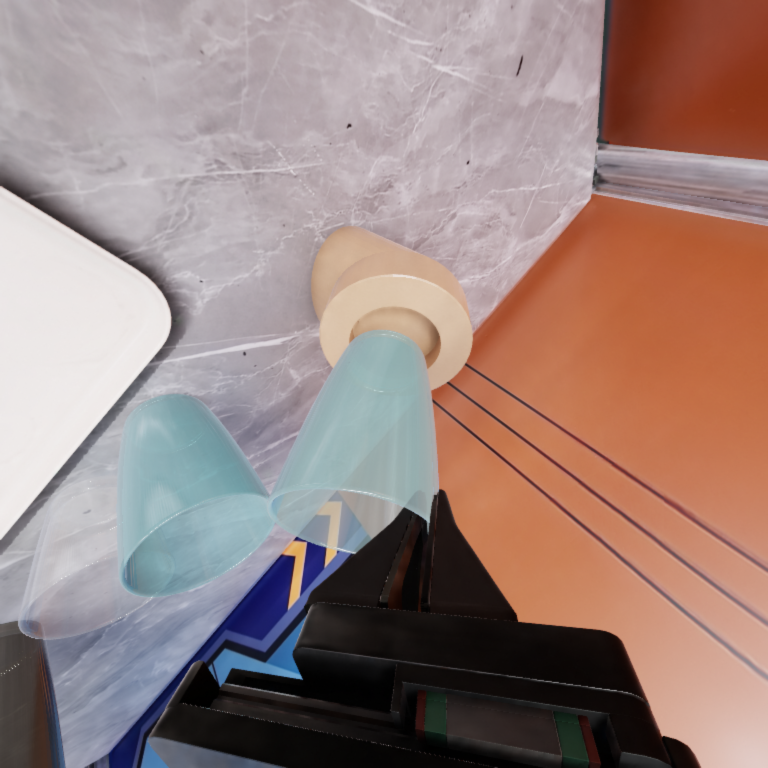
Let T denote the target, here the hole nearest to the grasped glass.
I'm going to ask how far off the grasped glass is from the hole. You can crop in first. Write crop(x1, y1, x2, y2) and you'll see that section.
crop(160, 260, 540, 640)
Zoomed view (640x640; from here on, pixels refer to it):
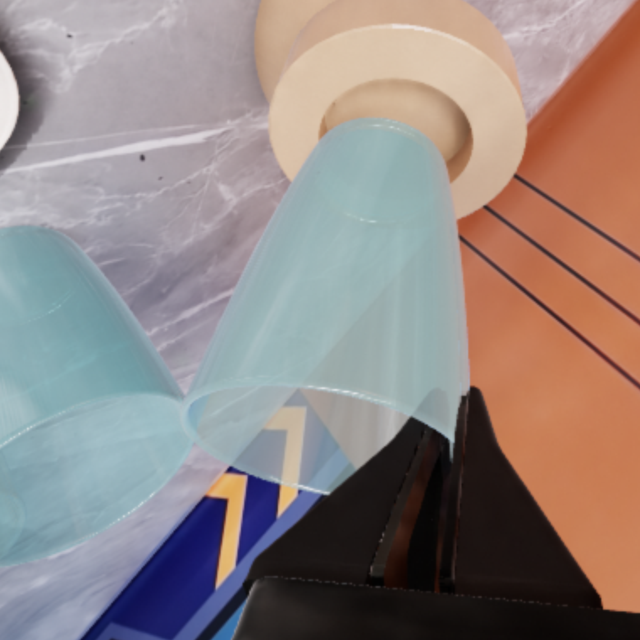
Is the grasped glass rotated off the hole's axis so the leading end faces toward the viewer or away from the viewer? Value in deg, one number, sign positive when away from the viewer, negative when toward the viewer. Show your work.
If it were straight, the grasped glass would be seen about 42° from end-on
It's seen about 43° from end-on
Its tail end leans 43 - 42 = 1° away from the viewer, so its leading end points toward the viewer
Answer: -1
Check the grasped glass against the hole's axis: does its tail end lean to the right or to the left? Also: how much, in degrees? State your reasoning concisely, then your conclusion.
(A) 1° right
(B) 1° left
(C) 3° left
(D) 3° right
Leading end at [379, 170]
50 mm back along its center line: [360, 265]
If it were straight, that would be at [368, 265]
The difference has a component of 8.1 px to the left
At about 2.82 px/mm, that's 8.1 / 2.82 = 2.9 mm
Its tail end leans asin(2.9 / 50) = 3° that way, so its leading end points to the right
Answer: C
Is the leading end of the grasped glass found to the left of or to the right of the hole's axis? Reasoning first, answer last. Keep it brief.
Leading end at [379, 170], hole at [395, 145]
Gap along the axis ≈ 9.4 mm
Pushed straight in, it lands at [381, 156]
Its miss has a component of 12.8 px to the left
Scale that way ≈ 2.35 px/mm
Offset = 12.8 / 2.35 = 5.4 mm
Answer: left
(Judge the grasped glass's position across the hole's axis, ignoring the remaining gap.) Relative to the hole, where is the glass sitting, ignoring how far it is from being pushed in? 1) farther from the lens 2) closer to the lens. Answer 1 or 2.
1
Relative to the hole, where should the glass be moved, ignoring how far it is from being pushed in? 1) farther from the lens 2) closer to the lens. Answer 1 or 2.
2
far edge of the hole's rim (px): [388, 199]
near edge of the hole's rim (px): [402, 78]
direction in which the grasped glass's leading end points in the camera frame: [0.14, -0.72, 0.68]
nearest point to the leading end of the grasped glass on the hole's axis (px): [393, 159]
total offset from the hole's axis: 8.7 mm
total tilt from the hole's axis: 3°
